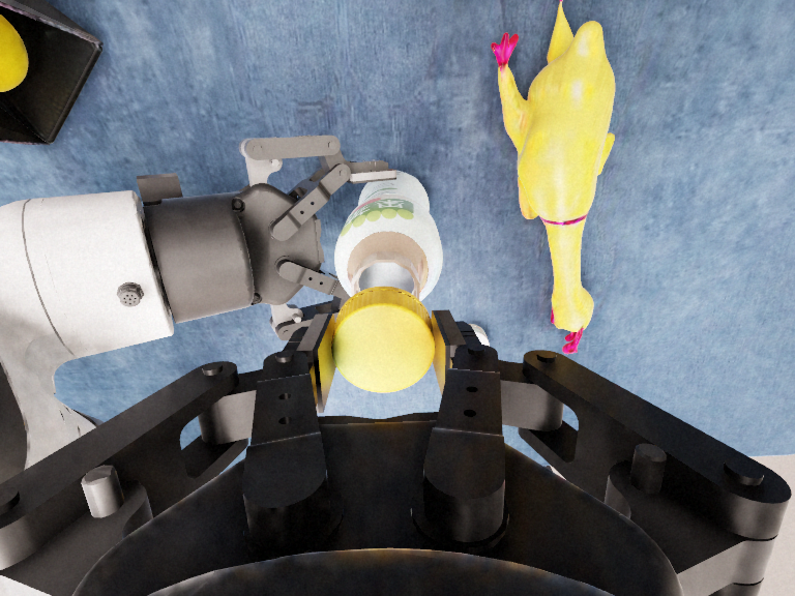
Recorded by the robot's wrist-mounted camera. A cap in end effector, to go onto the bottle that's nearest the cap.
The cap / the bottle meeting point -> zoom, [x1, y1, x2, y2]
[260, 230, 450, 420]
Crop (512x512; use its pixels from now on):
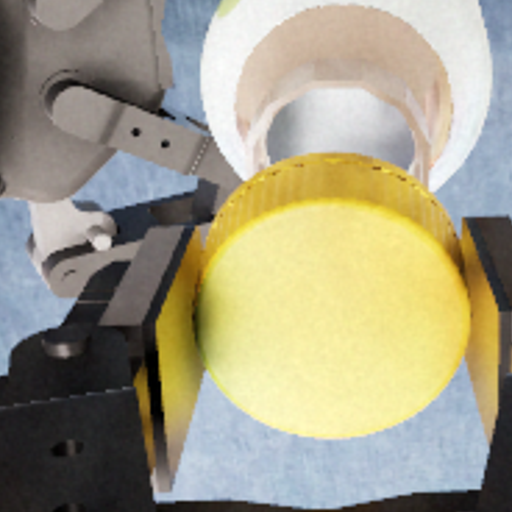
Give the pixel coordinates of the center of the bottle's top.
(338, 168)
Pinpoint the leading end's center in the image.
(333, 269)
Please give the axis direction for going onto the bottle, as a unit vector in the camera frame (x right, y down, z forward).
[-0.01, -0.41, 0.91]
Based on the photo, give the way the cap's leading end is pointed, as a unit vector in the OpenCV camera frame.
[-0.02, -0.40, 0.91]
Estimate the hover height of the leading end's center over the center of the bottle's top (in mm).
31.7
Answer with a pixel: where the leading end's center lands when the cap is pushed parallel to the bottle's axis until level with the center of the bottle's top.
(337, 184)
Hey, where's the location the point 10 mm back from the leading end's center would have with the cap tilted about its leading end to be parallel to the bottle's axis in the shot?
(331, 303)
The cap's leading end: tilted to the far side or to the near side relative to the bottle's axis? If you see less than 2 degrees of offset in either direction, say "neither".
neither
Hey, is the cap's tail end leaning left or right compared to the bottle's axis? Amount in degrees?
1 degree right
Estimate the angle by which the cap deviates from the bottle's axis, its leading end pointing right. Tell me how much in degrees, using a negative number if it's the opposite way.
-1
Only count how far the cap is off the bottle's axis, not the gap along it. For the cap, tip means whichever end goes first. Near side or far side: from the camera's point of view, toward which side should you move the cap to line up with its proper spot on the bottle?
Near side
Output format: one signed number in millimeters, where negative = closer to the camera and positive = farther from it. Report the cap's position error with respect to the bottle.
3.1
